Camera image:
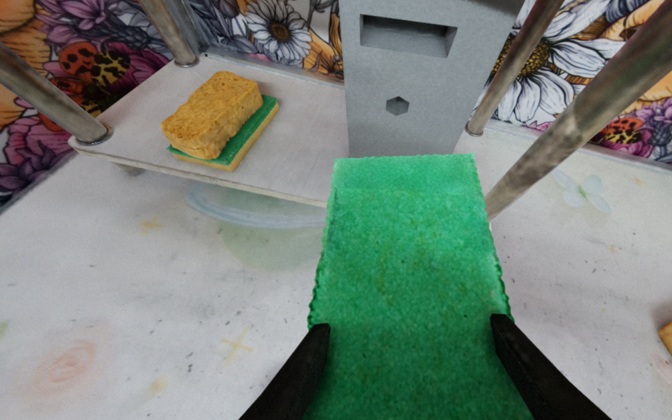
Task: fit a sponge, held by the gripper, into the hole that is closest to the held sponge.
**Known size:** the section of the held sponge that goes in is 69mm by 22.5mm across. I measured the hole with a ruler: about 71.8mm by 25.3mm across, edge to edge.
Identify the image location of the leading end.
(404, 166)
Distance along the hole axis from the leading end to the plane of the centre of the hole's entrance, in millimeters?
113 mm
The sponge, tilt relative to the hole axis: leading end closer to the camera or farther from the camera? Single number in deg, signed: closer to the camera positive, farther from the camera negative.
0
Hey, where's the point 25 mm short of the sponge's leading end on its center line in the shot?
(405, 210)
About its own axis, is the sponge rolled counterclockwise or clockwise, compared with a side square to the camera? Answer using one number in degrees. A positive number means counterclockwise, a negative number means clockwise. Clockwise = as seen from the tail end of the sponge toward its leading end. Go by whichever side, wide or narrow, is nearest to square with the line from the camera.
+1
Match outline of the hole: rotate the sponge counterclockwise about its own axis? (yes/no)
No
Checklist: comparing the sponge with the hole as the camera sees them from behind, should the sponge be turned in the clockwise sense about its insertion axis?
Yes
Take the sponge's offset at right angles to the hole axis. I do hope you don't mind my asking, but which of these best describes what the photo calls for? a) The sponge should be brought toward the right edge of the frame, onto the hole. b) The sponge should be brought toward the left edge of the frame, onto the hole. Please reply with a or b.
a
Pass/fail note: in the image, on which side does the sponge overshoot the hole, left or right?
Left
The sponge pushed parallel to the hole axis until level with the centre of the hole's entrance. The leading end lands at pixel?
(402, 49)
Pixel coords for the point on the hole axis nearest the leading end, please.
(411, 156)
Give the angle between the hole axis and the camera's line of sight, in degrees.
28
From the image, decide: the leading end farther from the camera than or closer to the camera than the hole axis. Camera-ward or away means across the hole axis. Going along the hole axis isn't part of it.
Farther
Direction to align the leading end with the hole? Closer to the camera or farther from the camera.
Closer
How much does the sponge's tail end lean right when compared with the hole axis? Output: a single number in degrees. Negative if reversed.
+1
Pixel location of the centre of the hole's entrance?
(407, 37)
